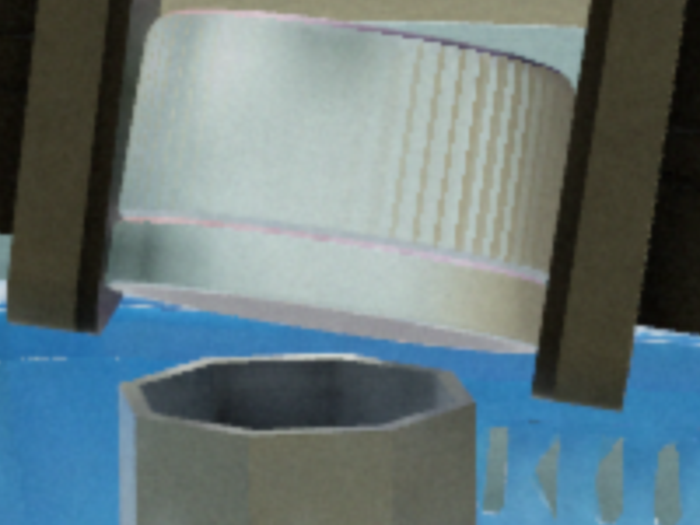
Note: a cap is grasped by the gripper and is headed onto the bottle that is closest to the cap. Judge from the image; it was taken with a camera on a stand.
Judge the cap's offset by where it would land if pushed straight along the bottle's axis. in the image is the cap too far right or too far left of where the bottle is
too far right
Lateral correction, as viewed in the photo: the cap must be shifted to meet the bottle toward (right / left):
Left
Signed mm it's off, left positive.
-2 mm
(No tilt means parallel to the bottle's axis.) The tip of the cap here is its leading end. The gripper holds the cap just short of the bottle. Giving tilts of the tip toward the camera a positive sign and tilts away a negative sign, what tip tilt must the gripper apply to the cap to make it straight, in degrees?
-16°
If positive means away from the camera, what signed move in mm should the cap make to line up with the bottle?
+6 mm
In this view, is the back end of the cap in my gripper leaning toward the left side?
No
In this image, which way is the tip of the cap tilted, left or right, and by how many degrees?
Left, 9 degrees
